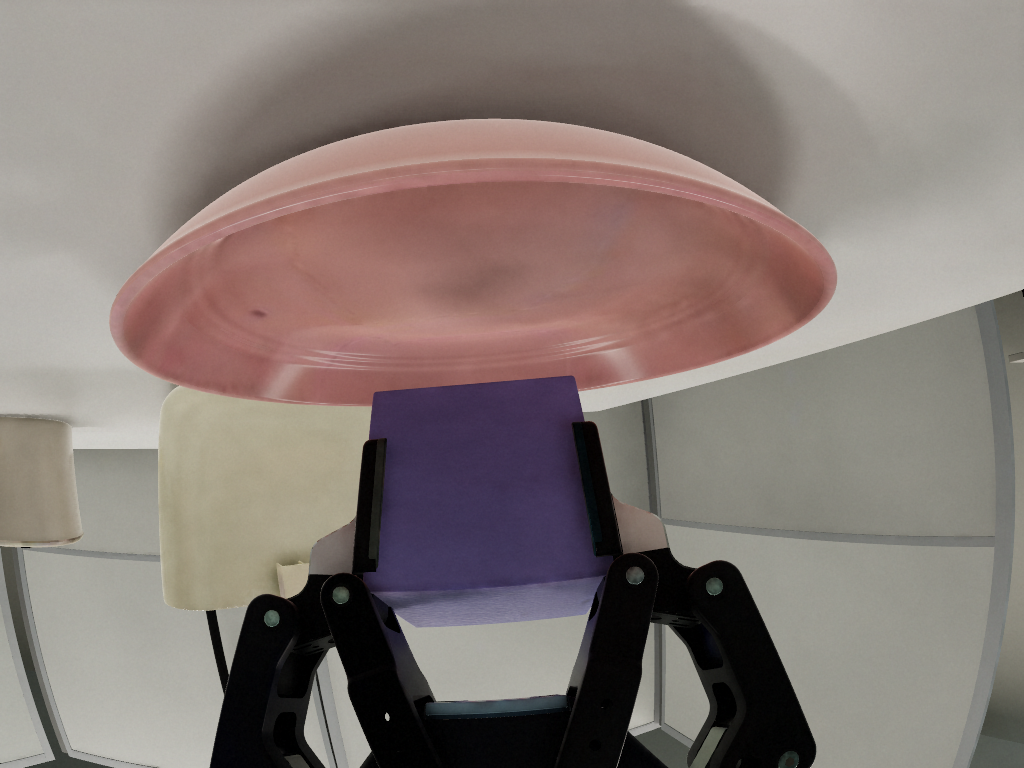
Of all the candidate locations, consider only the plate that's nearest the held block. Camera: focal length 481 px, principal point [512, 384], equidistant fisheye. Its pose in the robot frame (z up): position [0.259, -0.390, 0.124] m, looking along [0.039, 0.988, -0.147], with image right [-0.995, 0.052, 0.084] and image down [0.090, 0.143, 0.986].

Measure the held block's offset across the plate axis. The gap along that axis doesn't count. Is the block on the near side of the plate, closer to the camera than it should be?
No
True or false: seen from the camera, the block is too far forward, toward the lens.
False
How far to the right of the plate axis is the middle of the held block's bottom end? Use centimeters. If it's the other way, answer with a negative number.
-0.05
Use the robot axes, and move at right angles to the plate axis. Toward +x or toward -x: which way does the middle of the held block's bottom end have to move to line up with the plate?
-x
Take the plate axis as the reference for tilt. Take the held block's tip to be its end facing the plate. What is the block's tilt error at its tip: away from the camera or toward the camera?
The tip is off by 29° away from the camera.
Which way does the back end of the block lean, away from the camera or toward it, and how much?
Toward the camera, 29 degrees.
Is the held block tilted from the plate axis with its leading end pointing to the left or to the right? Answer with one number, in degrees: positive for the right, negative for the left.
1
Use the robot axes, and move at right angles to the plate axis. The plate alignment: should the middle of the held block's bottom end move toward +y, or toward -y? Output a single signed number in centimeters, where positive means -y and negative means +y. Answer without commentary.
2.35
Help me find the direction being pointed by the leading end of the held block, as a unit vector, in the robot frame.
[0.04, 0.48, -0.88]
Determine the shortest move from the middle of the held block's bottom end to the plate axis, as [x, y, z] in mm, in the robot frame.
[-3.1, -23.5, 0.0]
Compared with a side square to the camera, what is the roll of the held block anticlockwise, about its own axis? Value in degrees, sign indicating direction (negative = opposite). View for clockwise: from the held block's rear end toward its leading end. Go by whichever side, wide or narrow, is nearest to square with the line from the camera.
3
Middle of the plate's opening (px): [477, 364]
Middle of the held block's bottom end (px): [480, 433]
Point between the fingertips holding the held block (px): [479, 436]
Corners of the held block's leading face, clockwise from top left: [372, 390], [575, 372], [563, 465], [411, 477]
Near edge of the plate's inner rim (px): [467, 184]
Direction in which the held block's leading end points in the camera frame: [-0.08, -0.79, 0.60]
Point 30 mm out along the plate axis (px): [484, 464]
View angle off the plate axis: 79°
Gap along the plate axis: 1.96 cm
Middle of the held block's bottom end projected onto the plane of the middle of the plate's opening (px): [476, 377]
